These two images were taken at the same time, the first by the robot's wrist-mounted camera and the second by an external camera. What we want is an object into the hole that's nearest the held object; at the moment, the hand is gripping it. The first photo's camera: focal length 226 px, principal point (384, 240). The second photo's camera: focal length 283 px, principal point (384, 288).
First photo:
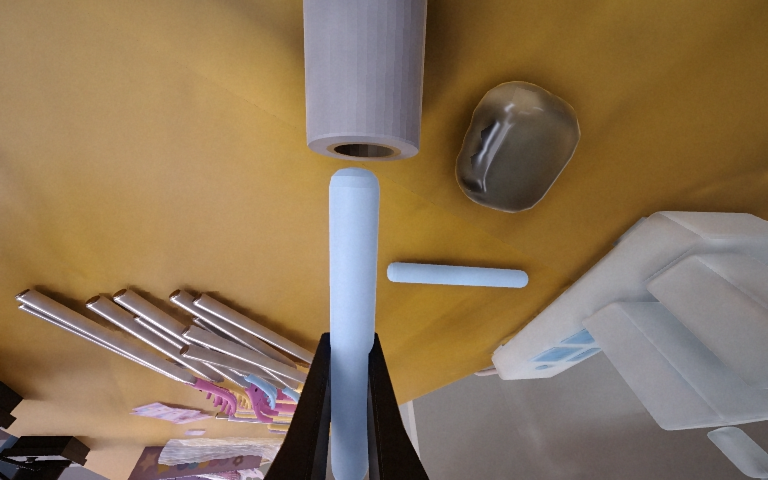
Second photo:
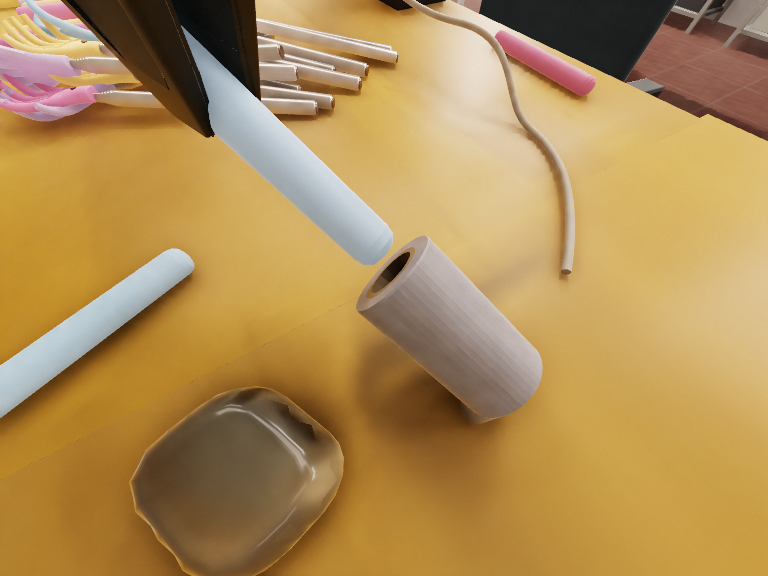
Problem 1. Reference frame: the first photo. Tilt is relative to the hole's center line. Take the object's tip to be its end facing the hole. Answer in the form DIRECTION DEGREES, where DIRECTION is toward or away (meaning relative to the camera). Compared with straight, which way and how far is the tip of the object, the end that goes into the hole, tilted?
toward 3
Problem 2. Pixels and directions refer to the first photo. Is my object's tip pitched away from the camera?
No.
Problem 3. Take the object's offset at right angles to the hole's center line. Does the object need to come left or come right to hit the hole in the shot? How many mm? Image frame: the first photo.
Right, 2.4 mm
